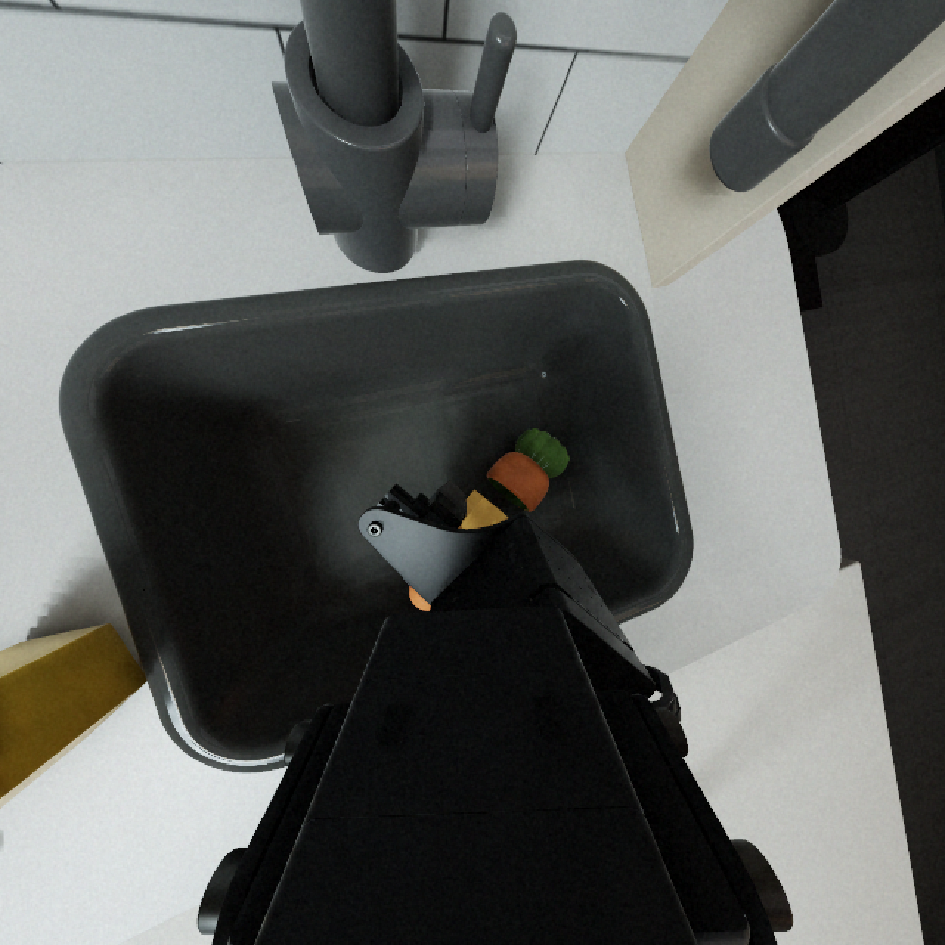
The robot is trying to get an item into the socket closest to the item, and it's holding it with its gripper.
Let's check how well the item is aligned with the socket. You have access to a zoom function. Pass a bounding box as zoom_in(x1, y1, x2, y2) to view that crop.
zoom_in(330, 420, 590, 680)
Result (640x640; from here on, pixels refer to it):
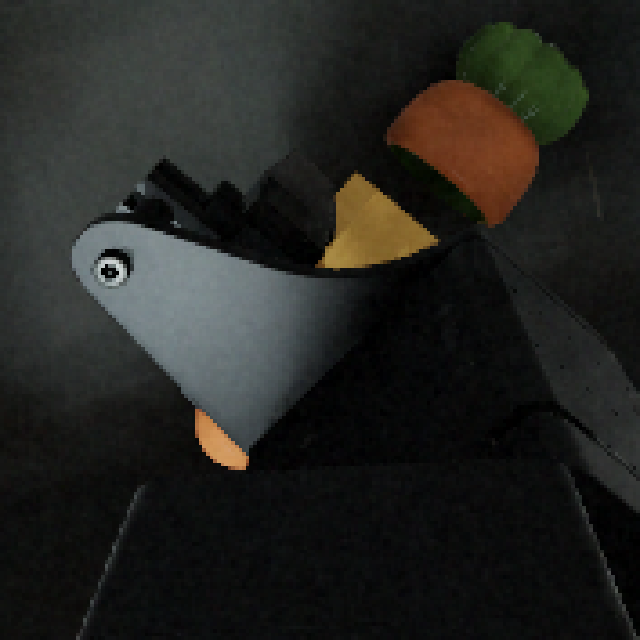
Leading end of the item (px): [408, 215]
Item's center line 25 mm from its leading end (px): [337, 302]
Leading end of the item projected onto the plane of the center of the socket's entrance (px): [443, 173]
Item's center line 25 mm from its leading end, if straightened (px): [336, 303]
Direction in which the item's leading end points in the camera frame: [0.64, -0.77, 0.05]
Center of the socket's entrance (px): [436, 183]

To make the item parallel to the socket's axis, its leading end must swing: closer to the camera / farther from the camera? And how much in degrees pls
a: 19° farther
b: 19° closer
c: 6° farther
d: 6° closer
c

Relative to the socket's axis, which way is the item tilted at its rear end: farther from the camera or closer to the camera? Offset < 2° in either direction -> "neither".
Farther

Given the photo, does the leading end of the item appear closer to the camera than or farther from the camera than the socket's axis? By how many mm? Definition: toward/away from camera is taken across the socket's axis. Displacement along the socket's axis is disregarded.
Can't tell exactly from this view: somewhere between 28 mm closer and 5 mm closer. I'd look again from closer, or from another side.
